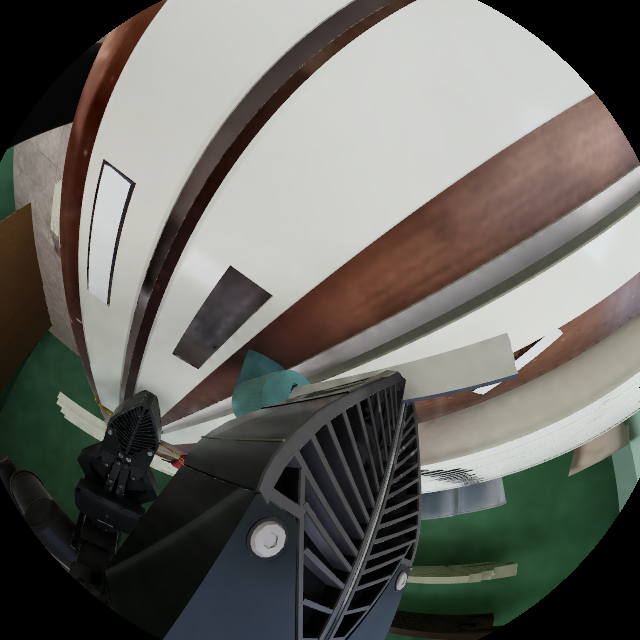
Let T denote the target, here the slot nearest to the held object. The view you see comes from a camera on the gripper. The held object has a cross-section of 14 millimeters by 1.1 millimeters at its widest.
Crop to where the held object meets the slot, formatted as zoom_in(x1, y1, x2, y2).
zoom_in(220, 350, 320, 450)
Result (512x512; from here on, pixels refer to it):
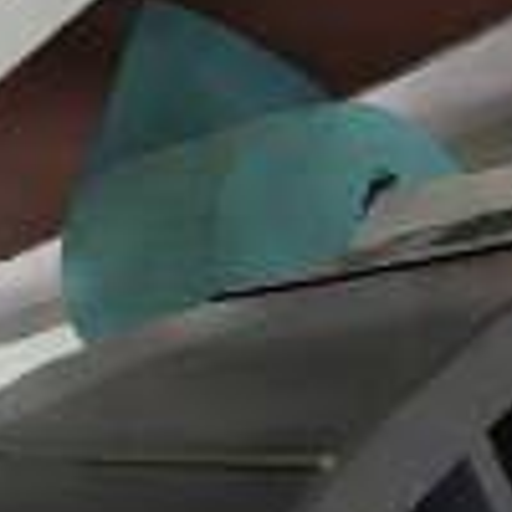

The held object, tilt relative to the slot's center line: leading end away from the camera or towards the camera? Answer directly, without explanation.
towards

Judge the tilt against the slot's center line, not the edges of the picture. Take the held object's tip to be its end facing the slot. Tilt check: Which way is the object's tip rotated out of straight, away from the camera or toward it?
The tip is rotated 8° toward the camera.

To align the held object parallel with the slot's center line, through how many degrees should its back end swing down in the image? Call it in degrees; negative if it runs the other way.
0

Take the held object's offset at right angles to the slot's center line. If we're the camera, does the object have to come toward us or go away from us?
away from us

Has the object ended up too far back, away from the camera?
No

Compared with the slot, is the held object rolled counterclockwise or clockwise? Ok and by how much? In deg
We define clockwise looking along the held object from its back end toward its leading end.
clockwise, 21°
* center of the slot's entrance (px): (360, 256)
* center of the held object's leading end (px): (339, 260)
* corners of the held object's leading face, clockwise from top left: (380, 189), (389, 199), (294, 335), (285, 324)
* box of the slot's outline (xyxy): [322, 165, 397, 349]
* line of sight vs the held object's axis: 39°
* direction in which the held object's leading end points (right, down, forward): [-0.72, 0.31, 0.63]
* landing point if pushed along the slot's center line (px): (305, 263)
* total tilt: 8°
